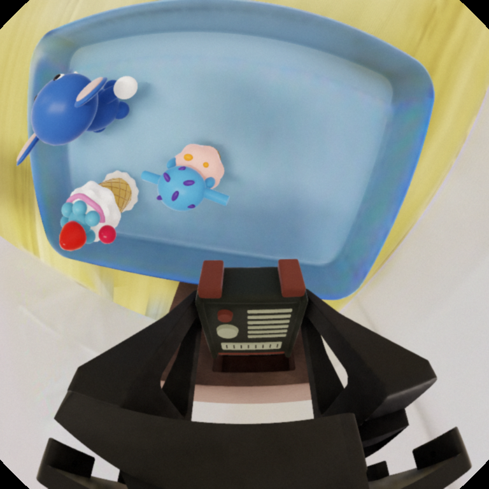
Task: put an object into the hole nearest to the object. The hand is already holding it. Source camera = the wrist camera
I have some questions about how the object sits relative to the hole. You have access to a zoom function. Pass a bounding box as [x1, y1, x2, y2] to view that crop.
[130, 200, 330, 400]
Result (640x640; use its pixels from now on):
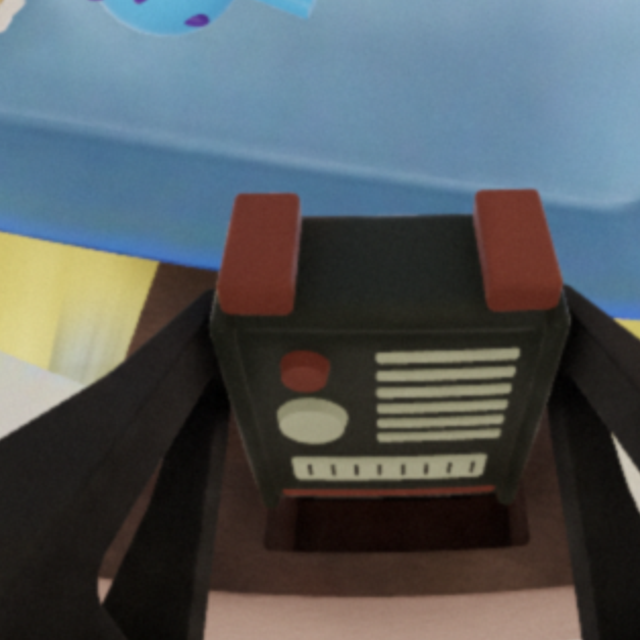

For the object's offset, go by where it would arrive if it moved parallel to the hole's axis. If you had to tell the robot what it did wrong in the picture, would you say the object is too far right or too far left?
I'd say it's too far left.

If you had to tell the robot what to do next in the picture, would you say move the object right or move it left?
I'd say move it right.

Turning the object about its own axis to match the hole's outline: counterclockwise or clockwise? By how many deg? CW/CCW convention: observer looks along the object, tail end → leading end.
Clockwise, 1°

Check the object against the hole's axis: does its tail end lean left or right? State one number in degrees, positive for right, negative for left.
3

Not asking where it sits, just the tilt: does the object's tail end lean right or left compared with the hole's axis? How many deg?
Right, 3°

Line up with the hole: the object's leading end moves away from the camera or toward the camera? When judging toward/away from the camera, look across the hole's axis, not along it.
Toward

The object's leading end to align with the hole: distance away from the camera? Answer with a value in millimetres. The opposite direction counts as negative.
-5.8

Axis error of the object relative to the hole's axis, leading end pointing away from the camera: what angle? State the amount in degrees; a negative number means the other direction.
4

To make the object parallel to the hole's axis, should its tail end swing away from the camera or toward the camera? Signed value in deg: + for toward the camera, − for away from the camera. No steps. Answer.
-4
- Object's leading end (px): (387, 458)
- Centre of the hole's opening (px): (396, 491)
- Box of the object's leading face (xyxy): [265, 404, 511, 510]
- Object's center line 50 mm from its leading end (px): (388, 301)
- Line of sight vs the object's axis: 28°
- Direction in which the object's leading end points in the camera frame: [0.02, 0.80, 0.59]
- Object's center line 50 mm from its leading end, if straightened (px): (368, 285)
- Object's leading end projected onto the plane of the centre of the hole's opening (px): (388, 468)
